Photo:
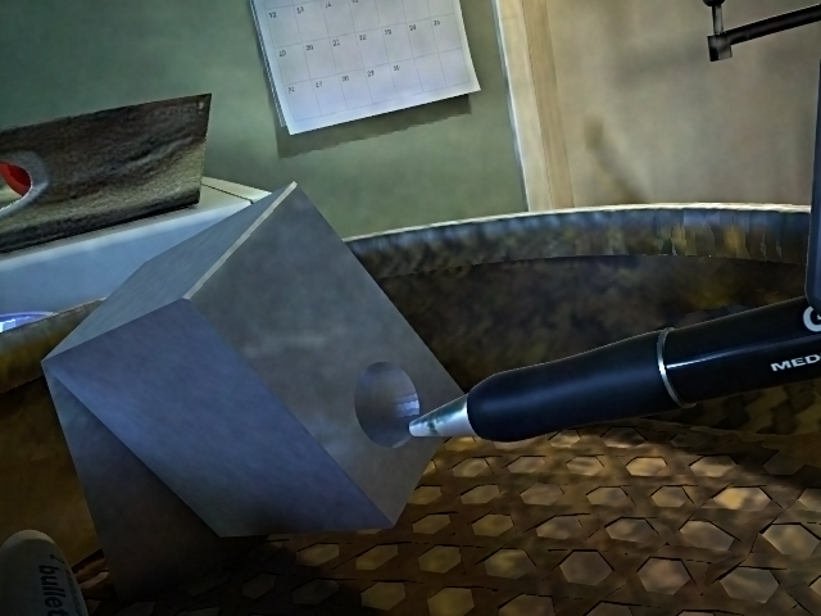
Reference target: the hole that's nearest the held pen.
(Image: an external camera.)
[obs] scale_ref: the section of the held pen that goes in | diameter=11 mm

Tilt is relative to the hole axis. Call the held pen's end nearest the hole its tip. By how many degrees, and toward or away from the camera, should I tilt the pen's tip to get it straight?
6 degrees, away from the camera.
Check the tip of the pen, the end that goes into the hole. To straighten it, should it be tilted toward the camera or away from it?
Away from it
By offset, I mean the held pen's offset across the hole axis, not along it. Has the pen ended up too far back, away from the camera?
No
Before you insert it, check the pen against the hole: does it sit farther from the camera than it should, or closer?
Closer
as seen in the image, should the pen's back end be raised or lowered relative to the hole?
it should be lowered.
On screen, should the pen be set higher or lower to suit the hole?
higher
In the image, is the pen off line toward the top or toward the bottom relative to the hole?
Toward the bottom
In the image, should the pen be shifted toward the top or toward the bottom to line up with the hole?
Toward the top
